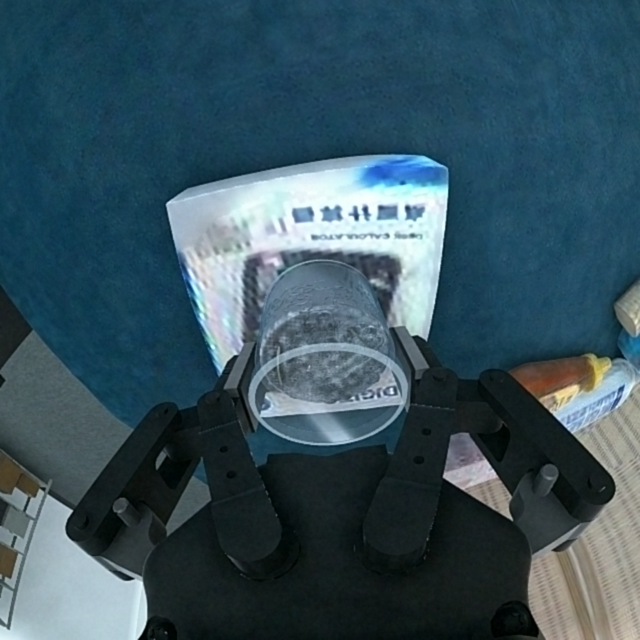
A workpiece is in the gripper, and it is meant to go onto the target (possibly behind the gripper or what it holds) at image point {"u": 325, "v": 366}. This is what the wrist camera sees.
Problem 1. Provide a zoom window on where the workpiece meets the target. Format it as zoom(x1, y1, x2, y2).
zoom(170, 250, 440, 520)
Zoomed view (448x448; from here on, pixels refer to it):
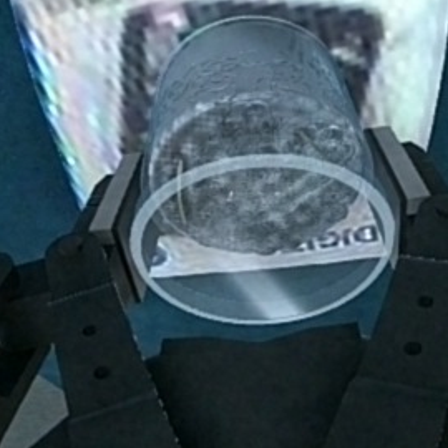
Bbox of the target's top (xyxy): [139, 92, 374, 266]
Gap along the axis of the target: 11 mm
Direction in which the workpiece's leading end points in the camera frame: [-0.03, -0.59, 0.80]
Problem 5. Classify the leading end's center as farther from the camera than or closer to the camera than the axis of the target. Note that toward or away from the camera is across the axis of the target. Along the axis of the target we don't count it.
Farther
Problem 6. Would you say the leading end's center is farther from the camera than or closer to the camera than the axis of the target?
Farther
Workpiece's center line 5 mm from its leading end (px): [263, 250]
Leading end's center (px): [262, 233]
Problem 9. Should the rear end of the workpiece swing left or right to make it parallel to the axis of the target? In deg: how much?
Right, 1 degree
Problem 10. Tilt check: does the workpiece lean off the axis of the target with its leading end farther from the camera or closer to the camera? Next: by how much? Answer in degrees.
Closer, 1 degree
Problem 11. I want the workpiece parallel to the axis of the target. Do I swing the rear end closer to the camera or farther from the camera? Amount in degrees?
Closer, 1 degree
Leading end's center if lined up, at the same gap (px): [261, 226]
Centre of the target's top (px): [258, 192]
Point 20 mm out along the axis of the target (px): [264, 255]
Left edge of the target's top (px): [141, 202]
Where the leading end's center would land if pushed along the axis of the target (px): [259, 199]
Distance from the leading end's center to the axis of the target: 2 mm
